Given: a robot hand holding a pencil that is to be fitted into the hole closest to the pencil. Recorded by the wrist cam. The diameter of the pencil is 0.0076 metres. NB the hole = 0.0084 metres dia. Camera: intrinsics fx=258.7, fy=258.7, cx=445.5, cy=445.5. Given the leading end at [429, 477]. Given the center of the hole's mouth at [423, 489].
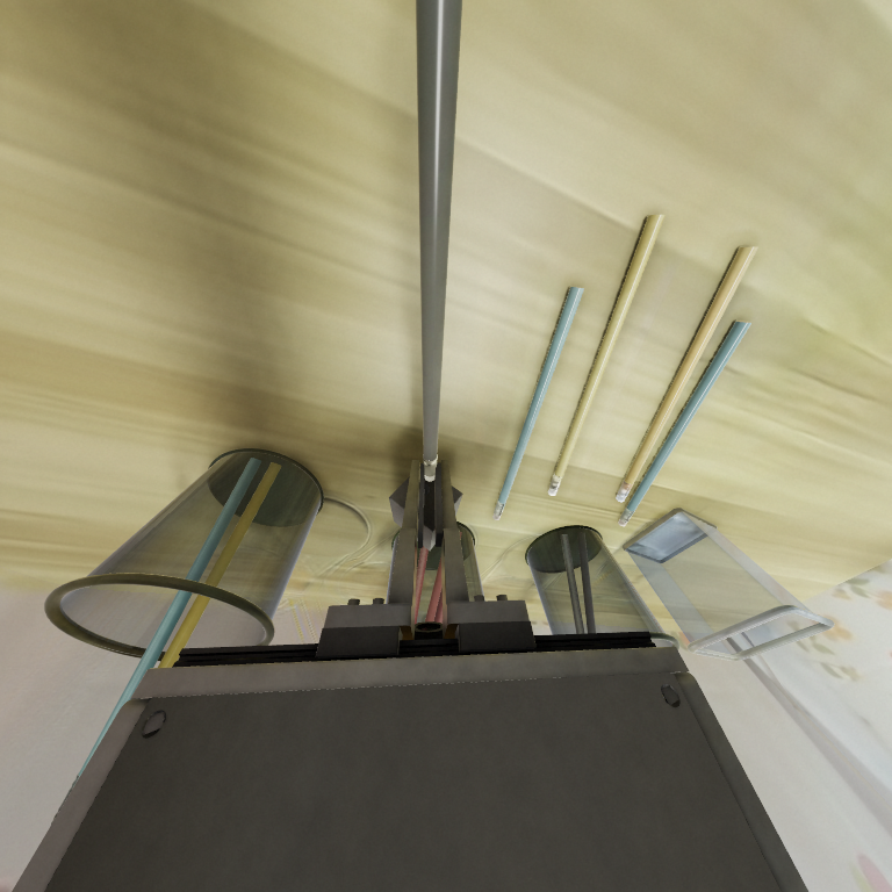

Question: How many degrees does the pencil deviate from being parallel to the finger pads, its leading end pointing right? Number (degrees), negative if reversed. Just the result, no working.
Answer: 0
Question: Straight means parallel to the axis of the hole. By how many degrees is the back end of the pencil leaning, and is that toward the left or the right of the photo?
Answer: 2°, toward the left.
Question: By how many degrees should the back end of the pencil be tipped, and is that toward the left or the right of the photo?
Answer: 2°, toward the right.
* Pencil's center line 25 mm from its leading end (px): [430, 453]
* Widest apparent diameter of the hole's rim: 13 px
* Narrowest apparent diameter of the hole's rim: 12 px
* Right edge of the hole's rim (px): [430, 489]
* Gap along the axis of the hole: 18 mm
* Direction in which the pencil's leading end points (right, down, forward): [-0.06, 0.59, 0.80]
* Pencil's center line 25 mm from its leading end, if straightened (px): [431, 453]
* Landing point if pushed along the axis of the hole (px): [428, 490]
